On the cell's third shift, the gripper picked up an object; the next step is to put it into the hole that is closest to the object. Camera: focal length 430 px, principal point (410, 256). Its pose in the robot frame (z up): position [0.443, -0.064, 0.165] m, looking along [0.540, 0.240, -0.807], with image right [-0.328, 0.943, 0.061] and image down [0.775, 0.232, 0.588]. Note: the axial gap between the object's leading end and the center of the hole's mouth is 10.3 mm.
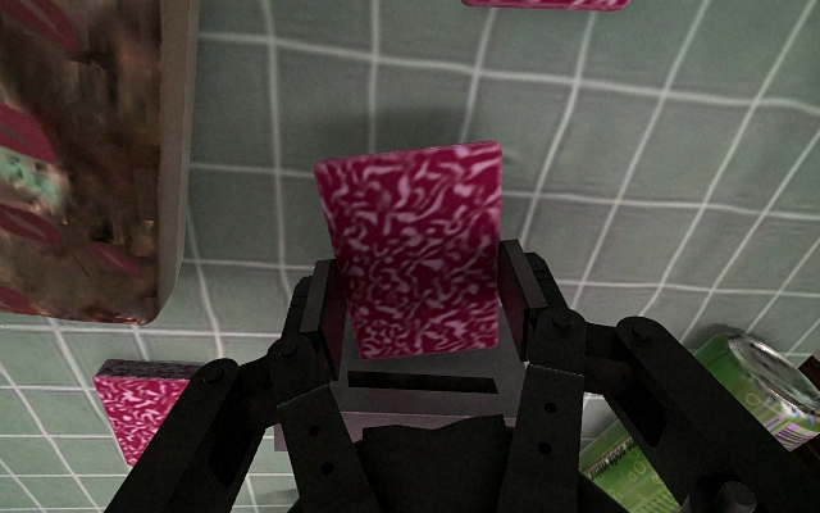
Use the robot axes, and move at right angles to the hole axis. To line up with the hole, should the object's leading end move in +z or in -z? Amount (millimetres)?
+z, 6.4 mm
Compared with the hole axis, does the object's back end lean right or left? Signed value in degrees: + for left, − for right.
+15
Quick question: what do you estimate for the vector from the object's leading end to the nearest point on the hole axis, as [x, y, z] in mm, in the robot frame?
[0.1, -0.4, 6.4]
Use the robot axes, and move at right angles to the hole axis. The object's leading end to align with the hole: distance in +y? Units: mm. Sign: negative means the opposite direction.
-0.4
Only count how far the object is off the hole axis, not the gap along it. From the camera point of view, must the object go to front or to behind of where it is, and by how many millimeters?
To front, 6.3 mm
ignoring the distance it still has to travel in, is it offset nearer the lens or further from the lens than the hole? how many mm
further from the lens, 6.3 mm
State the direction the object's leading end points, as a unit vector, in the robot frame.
[0.91, 0.42, 0.02]
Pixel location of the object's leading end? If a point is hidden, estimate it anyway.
(427, 353)
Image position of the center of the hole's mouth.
(423, 382)
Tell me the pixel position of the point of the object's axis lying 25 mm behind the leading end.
(422, 309)
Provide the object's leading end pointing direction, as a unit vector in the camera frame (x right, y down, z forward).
[0.10, 0.81, 0.57]
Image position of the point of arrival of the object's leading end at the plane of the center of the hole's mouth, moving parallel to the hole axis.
(423, 370)
